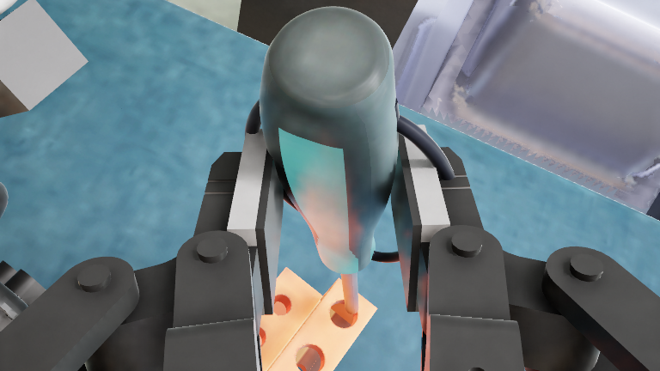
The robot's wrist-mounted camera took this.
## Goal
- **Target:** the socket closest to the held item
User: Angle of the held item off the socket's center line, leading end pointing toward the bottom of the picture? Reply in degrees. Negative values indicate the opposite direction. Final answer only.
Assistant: 1

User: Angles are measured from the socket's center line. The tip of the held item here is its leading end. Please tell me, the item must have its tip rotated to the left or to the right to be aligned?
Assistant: To the left.

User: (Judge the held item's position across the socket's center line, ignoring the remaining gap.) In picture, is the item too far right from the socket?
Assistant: Yes

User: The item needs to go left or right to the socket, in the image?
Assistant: Left
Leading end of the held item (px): [352, 312]
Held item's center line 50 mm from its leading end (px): [349, 282]
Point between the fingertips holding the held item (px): [336, 178]
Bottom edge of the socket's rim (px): [343, 327]
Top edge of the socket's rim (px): [343, 299]
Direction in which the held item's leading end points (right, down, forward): [0.05, 0.39, 0.92]
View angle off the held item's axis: 13°
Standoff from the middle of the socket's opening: 2.7 mm
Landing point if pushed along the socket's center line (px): [351, 313]
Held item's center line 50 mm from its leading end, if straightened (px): [384, 284]
